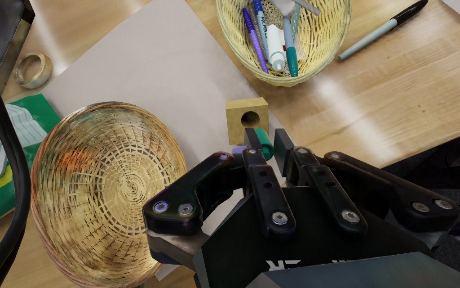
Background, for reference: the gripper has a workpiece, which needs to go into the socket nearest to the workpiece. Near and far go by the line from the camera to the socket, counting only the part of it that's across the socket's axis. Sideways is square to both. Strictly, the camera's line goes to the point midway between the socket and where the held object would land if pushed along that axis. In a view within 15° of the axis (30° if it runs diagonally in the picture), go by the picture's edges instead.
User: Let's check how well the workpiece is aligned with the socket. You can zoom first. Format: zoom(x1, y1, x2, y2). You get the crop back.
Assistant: zoom(190, 80, 290, 180)
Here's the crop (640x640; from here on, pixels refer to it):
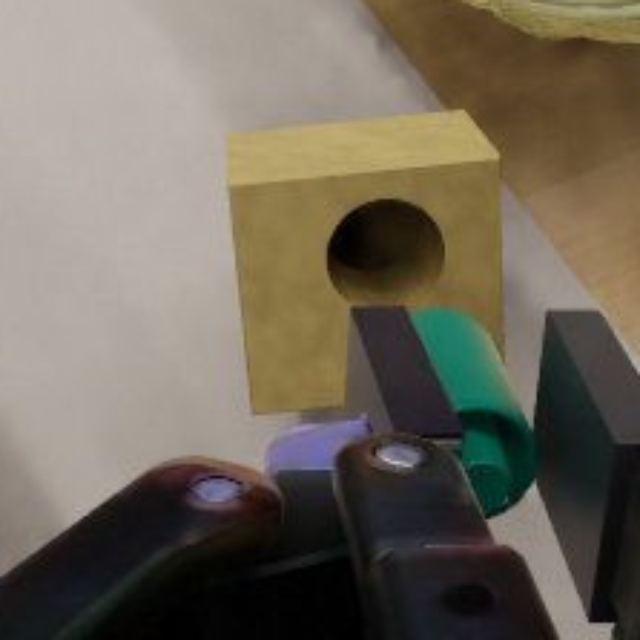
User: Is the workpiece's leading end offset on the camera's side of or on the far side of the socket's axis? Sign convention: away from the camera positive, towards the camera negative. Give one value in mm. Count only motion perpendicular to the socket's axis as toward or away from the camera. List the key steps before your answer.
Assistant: Leading end at [432, 371], socket at [385, 257]
Gap along the axis ≈ 34.9 mm
Pushed straight in, it lands at [401, 288]
Its miss has a component of 35.0 px away from the camera
Scale that way ≈ 5.69 px/mm
Offset = 35.0 / 5.69 = 6.2 mm
Answer: 6.2
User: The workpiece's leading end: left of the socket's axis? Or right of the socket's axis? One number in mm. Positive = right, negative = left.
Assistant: 0.5
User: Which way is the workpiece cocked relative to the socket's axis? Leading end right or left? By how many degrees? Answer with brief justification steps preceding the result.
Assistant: Leading end at [432, 371]
30 mm back along its center line: [472, 465]
If it were straight, that would be at [469, 467]
The difference has a component of 2.8 px right
At about 8.22 px/mm, that's 2.8 / 8.22 = 0.3 mm
Its rear end leans asin(0.3 / 30) = 1° that way, so its leading end points left
Answer: left, 1 deg
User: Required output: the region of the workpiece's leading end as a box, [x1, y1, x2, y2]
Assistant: [368, 309, 497, 430]
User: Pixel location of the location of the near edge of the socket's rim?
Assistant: [365, 203]
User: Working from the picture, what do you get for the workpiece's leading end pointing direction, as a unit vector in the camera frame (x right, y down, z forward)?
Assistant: [-0.04, -0.41, 0.91]
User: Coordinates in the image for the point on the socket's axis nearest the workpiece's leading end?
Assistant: [415, 335]
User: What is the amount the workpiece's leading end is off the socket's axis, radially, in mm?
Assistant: 6.2 mm
